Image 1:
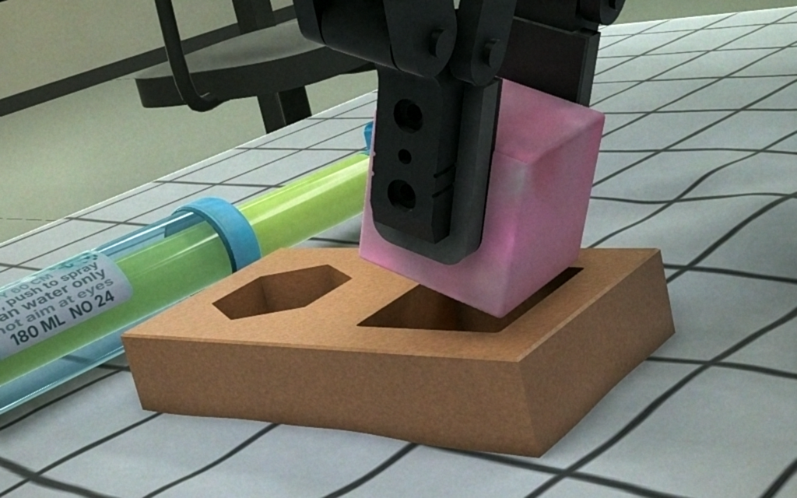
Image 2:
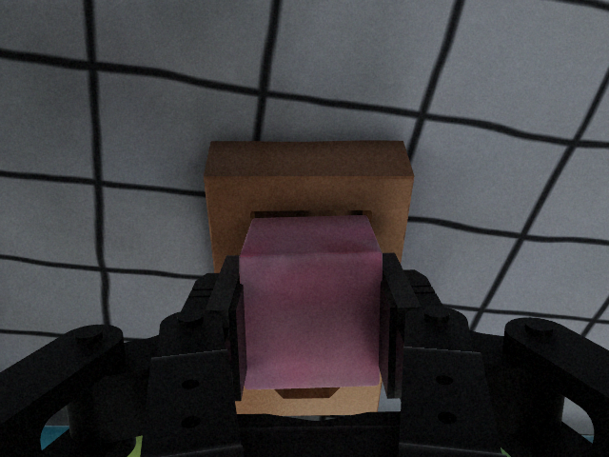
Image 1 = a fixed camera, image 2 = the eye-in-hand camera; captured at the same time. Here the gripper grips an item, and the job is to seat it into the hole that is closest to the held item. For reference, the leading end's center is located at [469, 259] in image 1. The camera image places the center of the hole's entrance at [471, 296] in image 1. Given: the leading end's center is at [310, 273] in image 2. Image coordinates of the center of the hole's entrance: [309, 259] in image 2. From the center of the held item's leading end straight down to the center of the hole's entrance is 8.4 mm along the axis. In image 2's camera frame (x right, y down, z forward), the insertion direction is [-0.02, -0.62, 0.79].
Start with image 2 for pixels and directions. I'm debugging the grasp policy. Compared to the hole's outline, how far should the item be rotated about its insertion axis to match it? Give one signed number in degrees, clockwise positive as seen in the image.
2°

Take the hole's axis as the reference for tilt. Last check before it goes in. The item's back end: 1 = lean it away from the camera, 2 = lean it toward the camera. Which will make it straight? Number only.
1

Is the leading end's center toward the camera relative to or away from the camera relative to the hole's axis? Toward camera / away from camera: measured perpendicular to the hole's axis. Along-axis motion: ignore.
toward
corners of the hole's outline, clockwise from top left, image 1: [353, 326], [447, 265], [587, 266], [498, 333]
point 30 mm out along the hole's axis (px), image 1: [441, 162]
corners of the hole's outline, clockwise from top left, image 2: [249, 210], [372, 210], [362, 301], [254, 302]
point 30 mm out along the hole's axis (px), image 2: [313, 333]
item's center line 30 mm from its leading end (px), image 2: [312, 316]
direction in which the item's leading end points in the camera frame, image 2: [-0.01, -0.28, 0.96]
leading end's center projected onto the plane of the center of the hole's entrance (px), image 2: [309, 254]
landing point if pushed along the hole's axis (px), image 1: [477, 296]

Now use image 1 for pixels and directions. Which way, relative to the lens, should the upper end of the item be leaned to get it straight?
Away from the lens
